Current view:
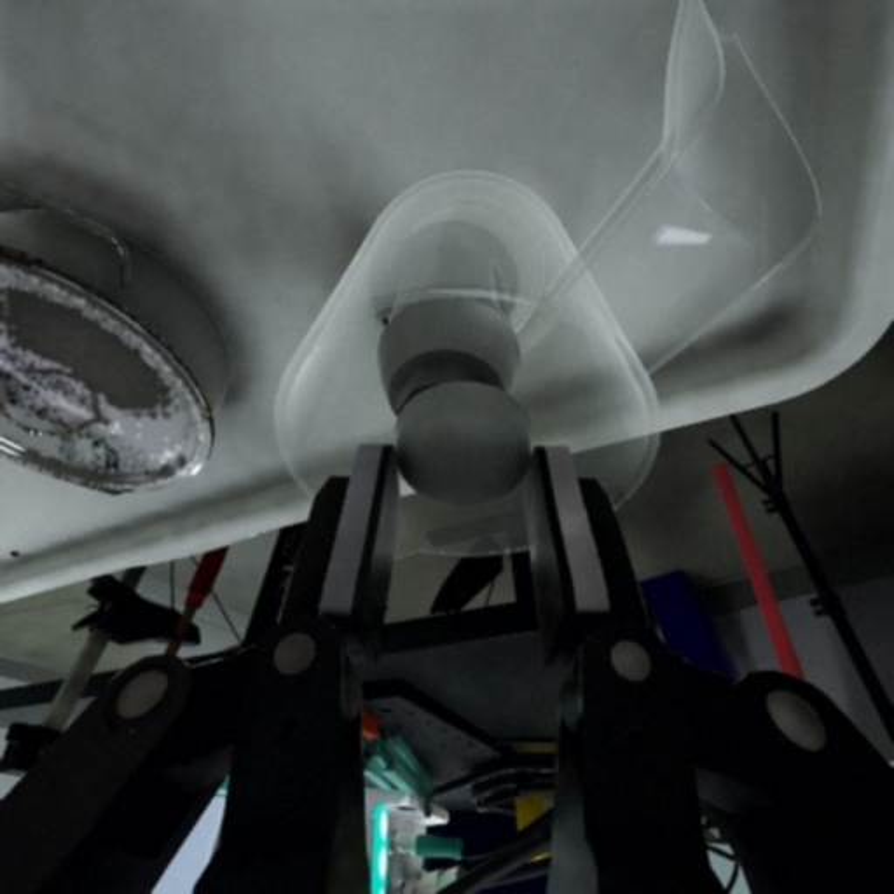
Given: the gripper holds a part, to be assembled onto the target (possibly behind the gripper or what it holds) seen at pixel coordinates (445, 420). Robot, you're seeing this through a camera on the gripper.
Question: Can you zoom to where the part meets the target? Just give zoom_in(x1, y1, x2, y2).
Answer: zoom_in(330, 270, 600, 540)
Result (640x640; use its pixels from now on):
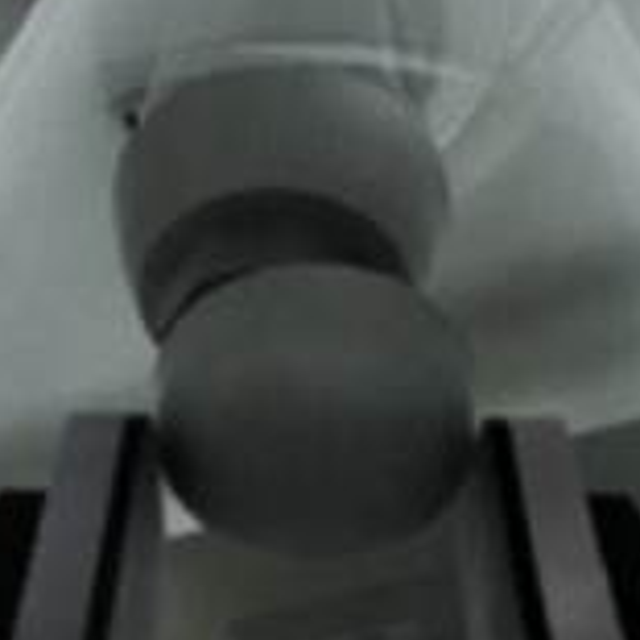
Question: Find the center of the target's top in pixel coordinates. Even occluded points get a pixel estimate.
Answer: (272, 355)
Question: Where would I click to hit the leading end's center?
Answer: (314, 394)
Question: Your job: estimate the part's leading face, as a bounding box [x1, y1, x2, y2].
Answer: [154, 263, 477, 500]
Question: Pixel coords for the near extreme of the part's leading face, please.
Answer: (322, 263)
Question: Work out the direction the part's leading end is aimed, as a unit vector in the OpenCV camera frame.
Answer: [0.03, -0.71, 0.71]
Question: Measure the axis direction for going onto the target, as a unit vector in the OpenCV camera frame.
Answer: [0.04, -0.72, 0.69]
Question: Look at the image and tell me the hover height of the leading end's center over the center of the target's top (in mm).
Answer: 10.9 mm
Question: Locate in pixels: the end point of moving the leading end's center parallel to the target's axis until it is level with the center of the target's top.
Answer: (316, 316)
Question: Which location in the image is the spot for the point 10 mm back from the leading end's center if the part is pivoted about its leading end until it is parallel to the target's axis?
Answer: (313, 476)
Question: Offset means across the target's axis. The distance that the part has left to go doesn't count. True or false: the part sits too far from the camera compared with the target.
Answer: False
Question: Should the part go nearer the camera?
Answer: No
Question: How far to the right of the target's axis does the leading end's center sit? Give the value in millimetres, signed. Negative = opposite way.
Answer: 4.3
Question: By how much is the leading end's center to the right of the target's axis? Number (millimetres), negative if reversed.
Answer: 4.3
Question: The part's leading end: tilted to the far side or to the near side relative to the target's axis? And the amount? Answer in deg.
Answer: far side, 1°
